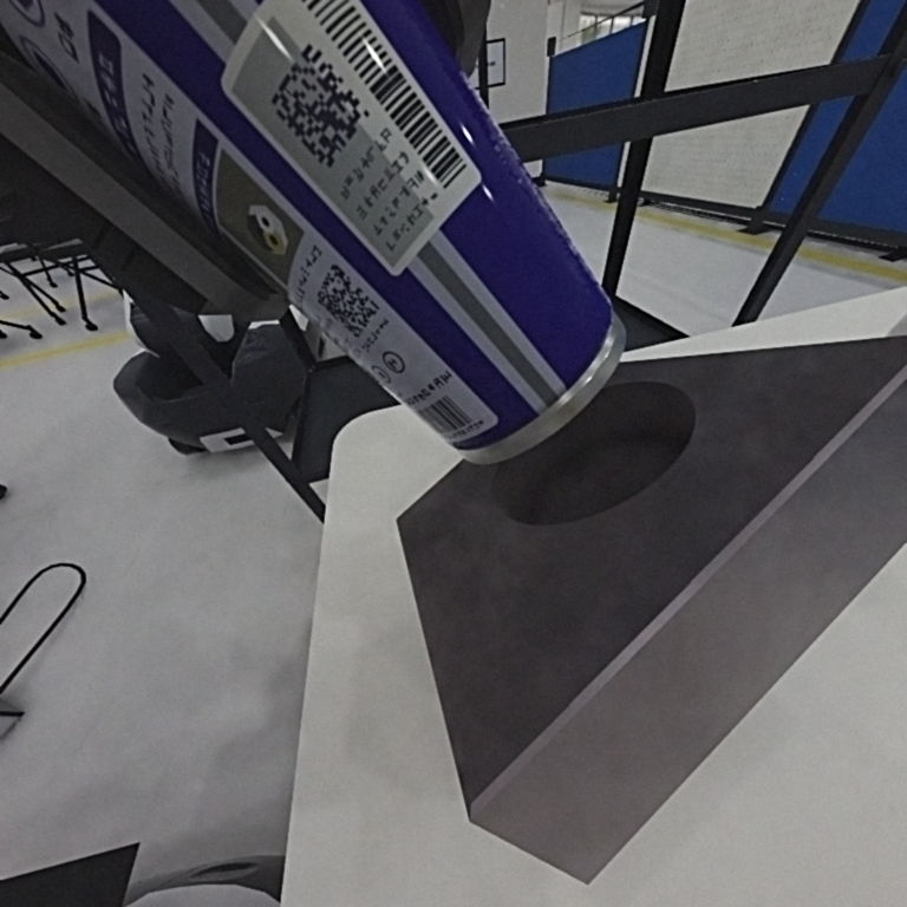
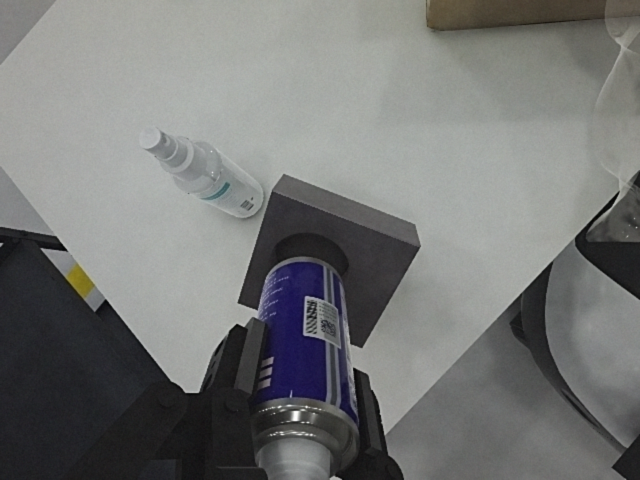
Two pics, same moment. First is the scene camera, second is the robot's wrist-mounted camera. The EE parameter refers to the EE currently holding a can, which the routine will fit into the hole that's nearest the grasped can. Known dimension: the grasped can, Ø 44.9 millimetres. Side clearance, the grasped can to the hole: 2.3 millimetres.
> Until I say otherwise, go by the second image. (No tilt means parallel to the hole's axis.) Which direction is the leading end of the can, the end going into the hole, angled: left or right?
left
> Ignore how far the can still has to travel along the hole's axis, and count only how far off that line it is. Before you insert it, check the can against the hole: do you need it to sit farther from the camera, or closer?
Closer
